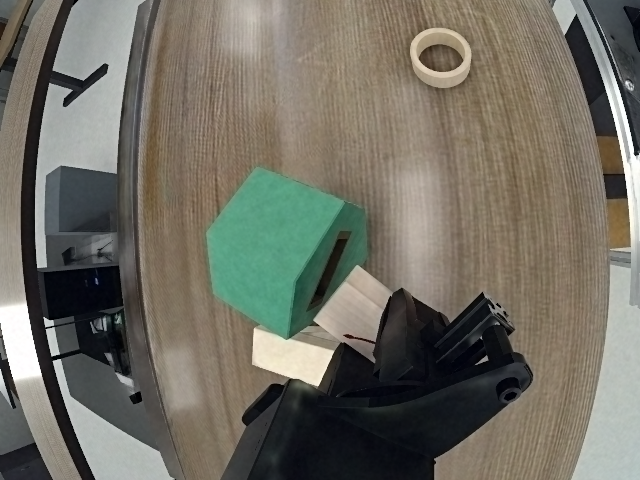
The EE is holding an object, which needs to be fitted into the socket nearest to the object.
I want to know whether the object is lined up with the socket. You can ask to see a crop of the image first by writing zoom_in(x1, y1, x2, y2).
zoom_in(220, 210, 400, 390)
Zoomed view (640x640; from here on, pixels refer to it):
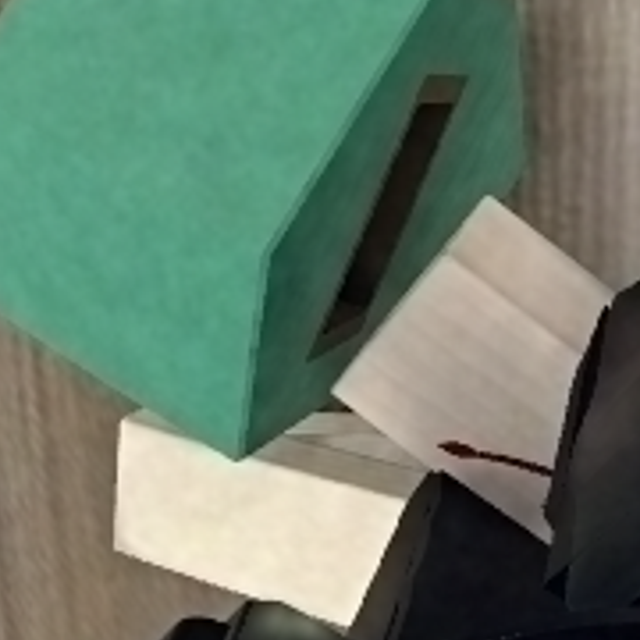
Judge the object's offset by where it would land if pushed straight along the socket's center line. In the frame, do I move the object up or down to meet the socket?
up
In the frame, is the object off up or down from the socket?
down
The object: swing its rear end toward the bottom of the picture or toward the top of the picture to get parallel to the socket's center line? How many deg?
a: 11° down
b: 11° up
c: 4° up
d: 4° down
b
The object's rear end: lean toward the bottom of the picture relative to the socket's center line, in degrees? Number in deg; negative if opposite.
11
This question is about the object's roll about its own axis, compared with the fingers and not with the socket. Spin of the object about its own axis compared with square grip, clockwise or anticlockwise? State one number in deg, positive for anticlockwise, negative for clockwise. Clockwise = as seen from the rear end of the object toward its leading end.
11
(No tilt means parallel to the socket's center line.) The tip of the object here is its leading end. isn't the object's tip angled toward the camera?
yes
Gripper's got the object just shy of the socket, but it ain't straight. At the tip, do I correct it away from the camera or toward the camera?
Away
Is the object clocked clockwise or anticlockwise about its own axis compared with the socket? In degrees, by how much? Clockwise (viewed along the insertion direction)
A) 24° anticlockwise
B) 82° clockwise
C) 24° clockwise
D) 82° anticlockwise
A
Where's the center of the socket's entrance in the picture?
[389, 216]
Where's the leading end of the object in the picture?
[406, 296]
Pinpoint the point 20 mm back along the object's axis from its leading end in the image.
[539, 398]
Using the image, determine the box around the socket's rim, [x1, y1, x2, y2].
[320, 101, 454, 336]
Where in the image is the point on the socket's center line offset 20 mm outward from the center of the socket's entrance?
[540, 290]
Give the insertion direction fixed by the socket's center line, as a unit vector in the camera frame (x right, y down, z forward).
[-0.86, -0.40, 0.32]
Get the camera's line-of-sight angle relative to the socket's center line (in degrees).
76°
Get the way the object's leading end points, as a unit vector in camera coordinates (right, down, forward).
[-0.79, -0.61, 0.11]
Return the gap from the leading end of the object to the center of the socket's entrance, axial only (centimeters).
0.62 cm
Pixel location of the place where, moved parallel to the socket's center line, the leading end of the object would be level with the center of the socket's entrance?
[360, 272]
